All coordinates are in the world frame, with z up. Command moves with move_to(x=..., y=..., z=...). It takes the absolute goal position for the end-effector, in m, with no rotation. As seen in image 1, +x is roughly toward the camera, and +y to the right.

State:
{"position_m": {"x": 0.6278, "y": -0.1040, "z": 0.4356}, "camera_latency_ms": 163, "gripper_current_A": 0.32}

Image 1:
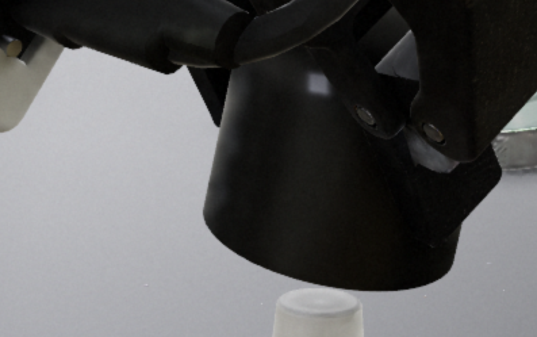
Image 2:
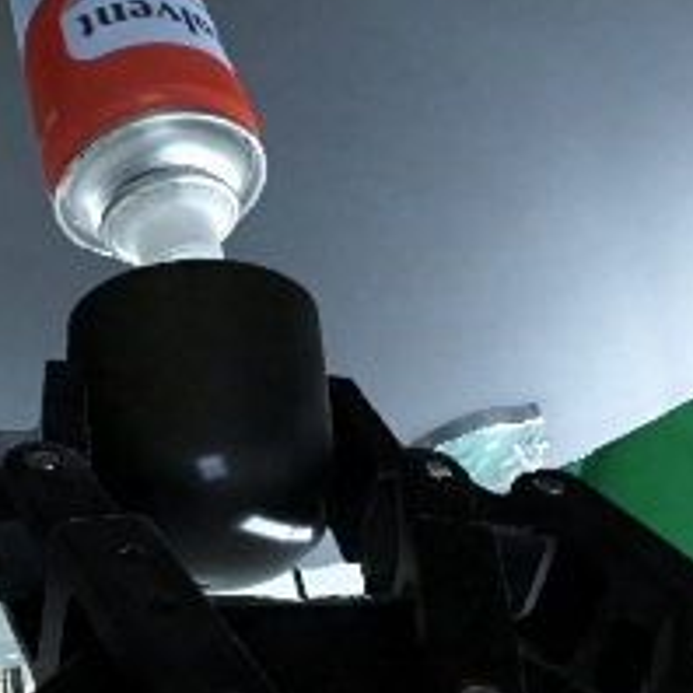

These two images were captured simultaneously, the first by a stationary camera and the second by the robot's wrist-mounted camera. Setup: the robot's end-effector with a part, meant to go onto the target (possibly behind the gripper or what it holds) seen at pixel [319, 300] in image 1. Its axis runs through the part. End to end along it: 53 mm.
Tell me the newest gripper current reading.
0.32 A
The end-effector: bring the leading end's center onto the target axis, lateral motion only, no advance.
move_to(x=0.6269, y=-0.1054, z=0.4356)
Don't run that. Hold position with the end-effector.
move_to(x=0.6278, y=-0.1040, z=0.4356)
